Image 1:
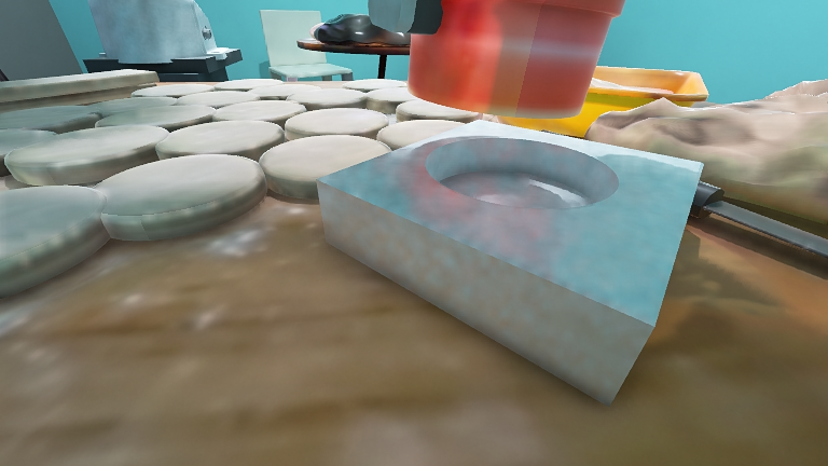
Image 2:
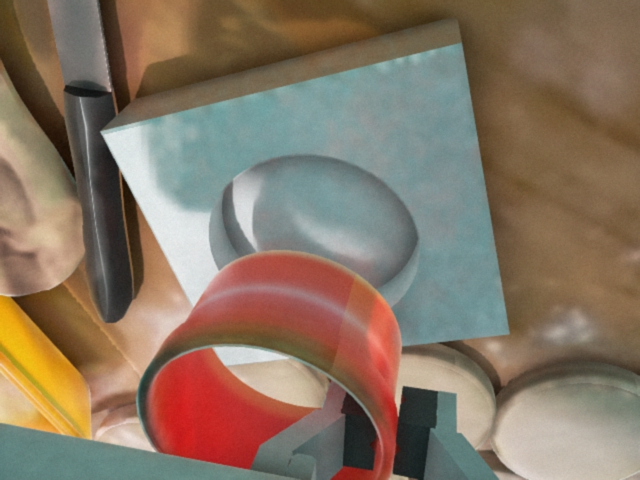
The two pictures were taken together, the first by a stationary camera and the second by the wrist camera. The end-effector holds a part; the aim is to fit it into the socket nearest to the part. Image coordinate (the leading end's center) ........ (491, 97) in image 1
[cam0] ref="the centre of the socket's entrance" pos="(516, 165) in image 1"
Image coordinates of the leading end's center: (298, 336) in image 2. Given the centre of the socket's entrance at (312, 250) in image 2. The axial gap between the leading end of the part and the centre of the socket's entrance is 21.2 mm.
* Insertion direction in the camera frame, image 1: [-0.01, 0.84, 0.54]
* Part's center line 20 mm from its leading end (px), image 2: (281, 382)

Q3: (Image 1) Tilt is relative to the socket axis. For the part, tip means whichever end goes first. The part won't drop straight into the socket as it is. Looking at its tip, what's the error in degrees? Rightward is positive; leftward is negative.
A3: -4°

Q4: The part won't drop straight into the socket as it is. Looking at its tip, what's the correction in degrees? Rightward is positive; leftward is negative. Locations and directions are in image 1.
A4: +4°
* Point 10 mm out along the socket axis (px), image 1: (521, 139)

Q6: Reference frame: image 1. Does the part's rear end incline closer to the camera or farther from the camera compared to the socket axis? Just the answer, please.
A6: Farther

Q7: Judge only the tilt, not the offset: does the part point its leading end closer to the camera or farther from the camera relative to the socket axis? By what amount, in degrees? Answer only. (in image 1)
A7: 2° closer

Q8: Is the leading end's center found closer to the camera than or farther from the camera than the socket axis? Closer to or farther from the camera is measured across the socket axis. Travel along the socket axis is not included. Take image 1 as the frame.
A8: Farther
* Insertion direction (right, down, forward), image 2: [0.14, -0.56, 0.81]
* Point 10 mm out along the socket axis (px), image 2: (307, 268)
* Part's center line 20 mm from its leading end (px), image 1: (503, 37)
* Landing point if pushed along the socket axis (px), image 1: (484, 150)
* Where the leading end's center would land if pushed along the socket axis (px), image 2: (308, 294)

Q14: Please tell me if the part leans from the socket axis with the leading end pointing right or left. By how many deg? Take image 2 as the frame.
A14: 5° right

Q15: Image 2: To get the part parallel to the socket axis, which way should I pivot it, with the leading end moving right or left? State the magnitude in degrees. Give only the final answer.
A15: 5° left
